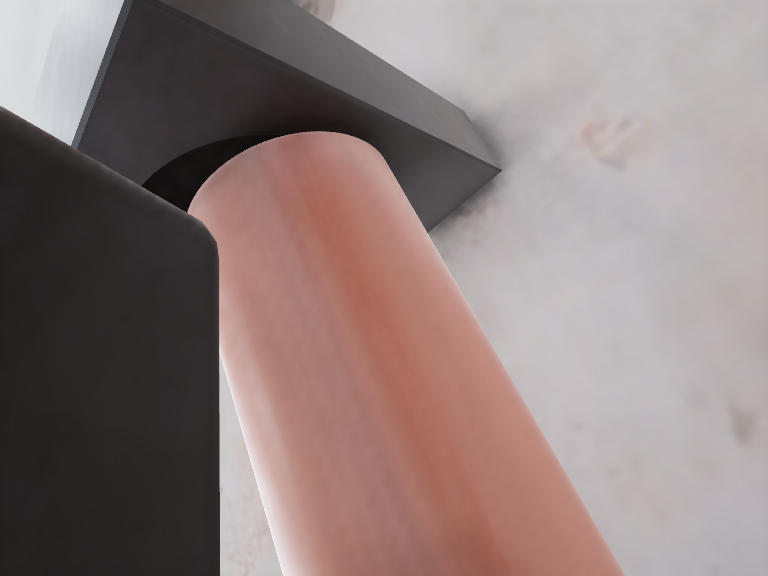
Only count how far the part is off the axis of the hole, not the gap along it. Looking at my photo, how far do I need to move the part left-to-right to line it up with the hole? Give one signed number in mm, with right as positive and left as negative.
-13 mm
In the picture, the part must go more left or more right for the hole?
More left
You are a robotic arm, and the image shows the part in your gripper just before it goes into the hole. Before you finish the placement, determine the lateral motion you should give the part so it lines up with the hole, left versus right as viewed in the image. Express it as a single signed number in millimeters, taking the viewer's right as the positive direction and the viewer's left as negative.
-13 mm
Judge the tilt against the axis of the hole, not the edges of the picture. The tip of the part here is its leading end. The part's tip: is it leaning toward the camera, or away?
away
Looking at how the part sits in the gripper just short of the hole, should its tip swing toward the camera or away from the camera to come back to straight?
Its tip should swing 4° toward the camera.
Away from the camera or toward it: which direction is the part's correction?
Away from the camera.
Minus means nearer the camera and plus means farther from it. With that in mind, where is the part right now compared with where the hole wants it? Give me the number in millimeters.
-4 mm
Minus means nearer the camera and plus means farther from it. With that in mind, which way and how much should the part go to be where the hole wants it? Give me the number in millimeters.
+4 mm
